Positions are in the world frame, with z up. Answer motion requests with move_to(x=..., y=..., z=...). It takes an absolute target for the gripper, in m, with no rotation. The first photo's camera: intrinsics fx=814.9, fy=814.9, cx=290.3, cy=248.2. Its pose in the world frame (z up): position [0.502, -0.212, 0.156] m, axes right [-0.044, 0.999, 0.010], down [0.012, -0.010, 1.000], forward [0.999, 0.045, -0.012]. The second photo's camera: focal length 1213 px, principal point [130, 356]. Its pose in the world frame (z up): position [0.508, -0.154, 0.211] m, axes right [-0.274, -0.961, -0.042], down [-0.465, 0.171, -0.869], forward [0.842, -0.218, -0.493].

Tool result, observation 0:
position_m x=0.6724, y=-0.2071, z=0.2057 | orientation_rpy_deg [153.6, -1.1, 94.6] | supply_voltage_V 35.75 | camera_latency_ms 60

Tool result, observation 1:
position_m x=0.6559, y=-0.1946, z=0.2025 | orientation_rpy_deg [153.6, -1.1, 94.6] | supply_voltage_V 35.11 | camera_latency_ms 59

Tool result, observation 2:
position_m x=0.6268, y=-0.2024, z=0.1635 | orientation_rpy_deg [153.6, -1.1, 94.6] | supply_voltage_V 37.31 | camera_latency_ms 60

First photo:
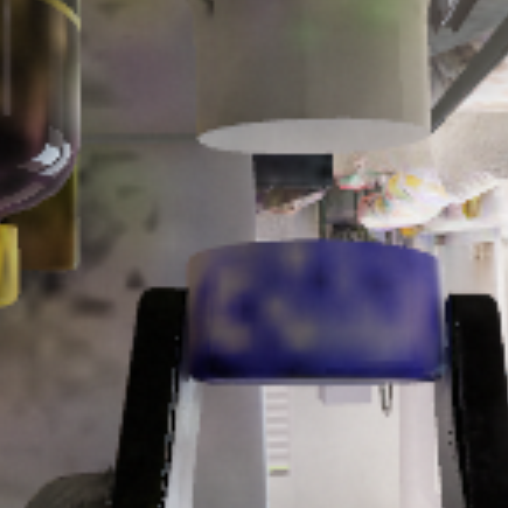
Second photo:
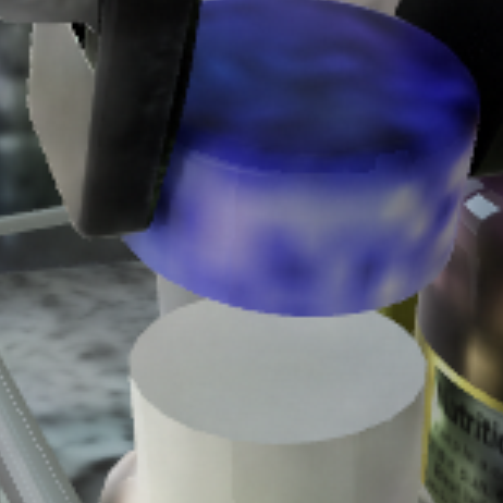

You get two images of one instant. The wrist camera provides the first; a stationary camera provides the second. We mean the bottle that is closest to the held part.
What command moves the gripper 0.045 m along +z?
move_to(x=0.6268, y=-0.2024, z=0.2085)
